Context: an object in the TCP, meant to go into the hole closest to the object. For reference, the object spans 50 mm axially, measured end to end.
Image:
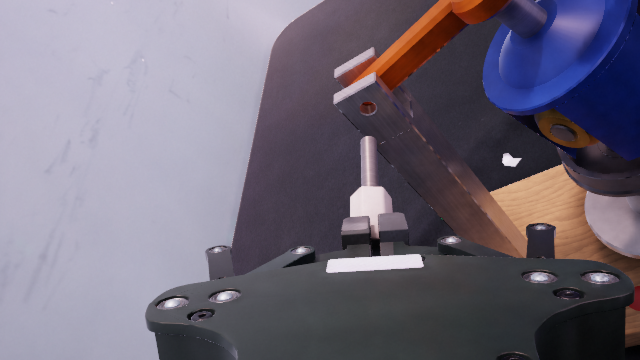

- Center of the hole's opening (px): [367, 108]
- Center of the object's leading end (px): [368, 140]
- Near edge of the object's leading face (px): [368, 134]
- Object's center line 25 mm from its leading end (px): [370, 190]
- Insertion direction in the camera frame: [0.04, -0.75, 0.66]
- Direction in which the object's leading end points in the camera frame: [0.04, -0.74, 0.67]
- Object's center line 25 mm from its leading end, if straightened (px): [370, 191]
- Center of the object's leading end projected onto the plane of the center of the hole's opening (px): [367, 108]
